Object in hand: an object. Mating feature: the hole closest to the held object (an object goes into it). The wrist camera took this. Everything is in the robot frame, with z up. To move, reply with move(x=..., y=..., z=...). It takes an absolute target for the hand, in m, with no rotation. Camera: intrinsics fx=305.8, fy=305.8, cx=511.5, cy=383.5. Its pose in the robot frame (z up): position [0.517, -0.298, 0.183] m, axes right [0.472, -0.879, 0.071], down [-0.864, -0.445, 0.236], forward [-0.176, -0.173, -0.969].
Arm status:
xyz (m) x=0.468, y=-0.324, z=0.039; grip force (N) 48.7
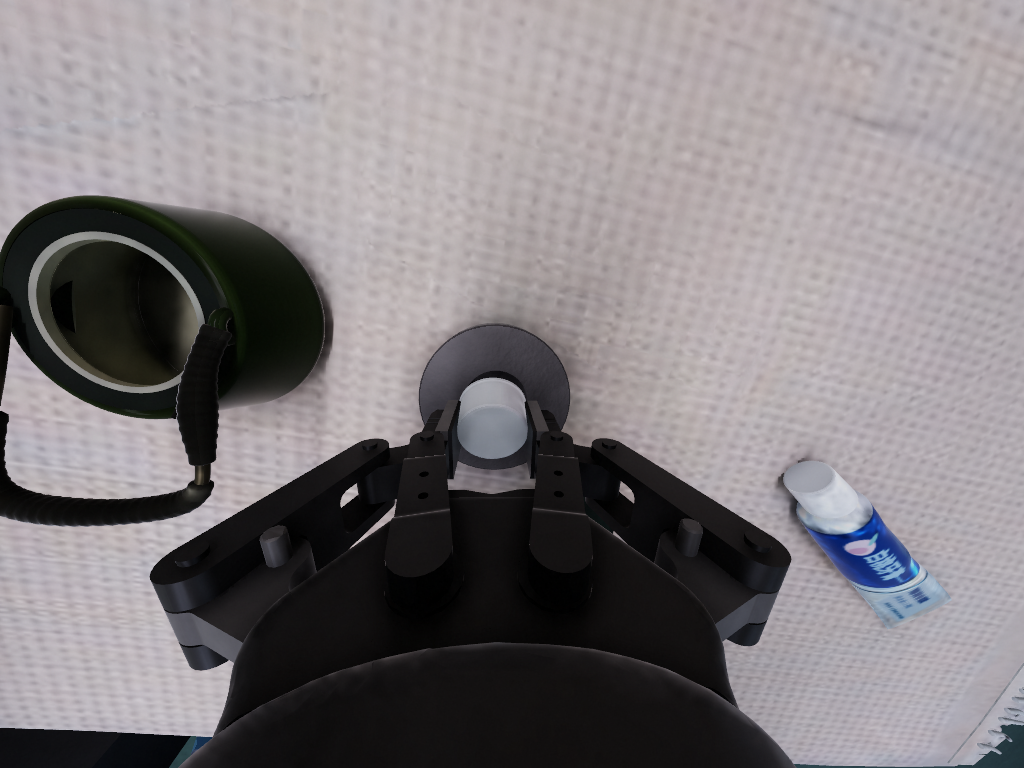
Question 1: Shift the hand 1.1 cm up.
move(x=0.468, y=-0.324, z=0.050)
